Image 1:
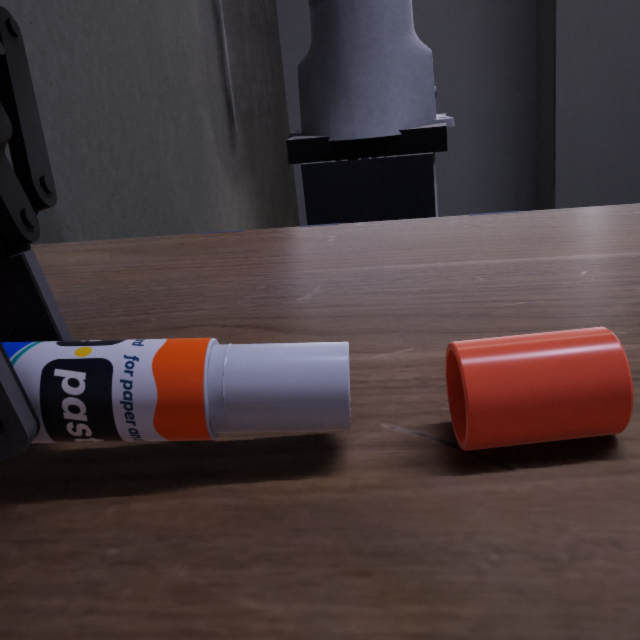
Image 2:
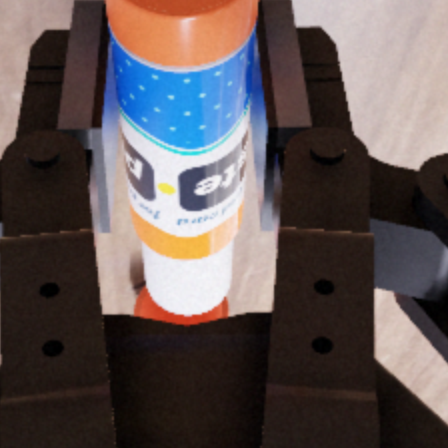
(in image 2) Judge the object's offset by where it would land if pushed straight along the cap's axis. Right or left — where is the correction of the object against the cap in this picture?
Left
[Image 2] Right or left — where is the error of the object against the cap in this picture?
Right
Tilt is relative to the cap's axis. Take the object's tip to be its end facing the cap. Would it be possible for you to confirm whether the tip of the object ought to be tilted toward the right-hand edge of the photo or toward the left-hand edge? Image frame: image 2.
It ought to be tilted toward the right-hand edge.
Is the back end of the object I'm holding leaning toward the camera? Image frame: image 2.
Yes.
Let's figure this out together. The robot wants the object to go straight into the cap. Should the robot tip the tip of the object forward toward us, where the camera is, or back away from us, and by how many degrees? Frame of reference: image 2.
Forward toward us, 4.3 degrees.
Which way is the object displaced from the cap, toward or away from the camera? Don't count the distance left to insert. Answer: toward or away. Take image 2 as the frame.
toward
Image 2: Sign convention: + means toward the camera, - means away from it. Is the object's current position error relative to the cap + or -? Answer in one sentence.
The error is +.
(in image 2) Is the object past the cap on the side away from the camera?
No
